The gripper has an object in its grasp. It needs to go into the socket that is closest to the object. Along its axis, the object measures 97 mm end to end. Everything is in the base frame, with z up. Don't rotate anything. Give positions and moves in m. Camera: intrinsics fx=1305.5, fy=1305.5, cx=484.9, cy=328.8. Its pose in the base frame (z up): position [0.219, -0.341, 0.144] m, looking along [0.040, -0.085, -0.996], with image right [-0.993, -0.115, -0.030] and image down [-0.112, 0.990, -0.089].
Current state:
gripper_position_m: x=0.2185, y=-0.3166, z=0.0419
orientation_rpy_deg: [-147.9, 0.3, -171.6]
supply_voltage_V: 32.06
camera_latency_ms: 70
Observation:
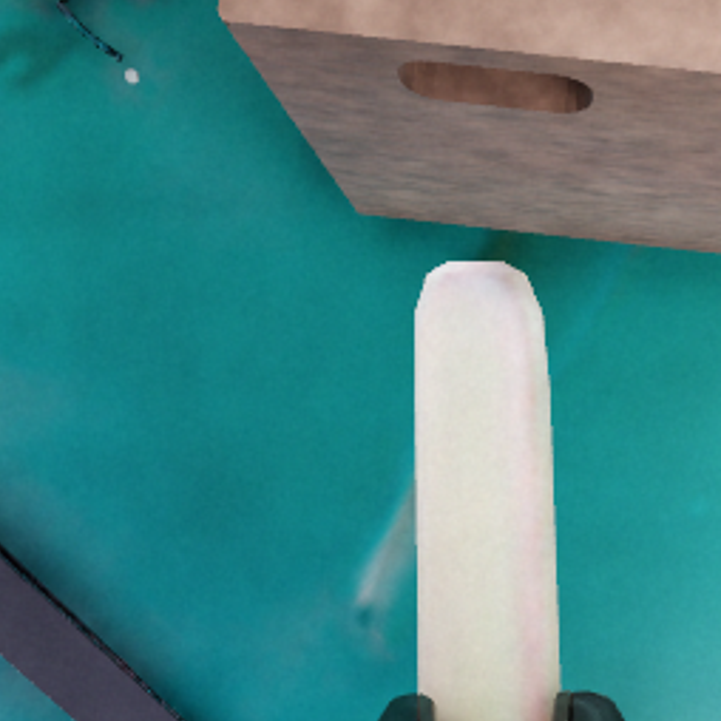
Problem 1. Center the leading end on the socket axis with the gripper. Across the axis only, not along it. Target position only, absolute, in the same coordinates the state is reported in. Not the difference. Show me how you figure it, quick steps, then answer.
Now at x=0.2185, y=-0.3166, z=0.0419
Move by x=0.0001, y=0.0000, z=0.0004
x: 0.2185 + 0.0001 = 0.2186
y: -0.3166 + 0.0000 = -0.3166
z: 0.0419 + 0.0004 = 0.0423
Final answer: x=0.2186, y=-0.3166, z=0.0423
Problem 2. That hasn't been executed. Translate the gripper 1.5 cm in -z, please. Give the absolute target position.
x=0.2185, y=-0.3166, z=0.0269
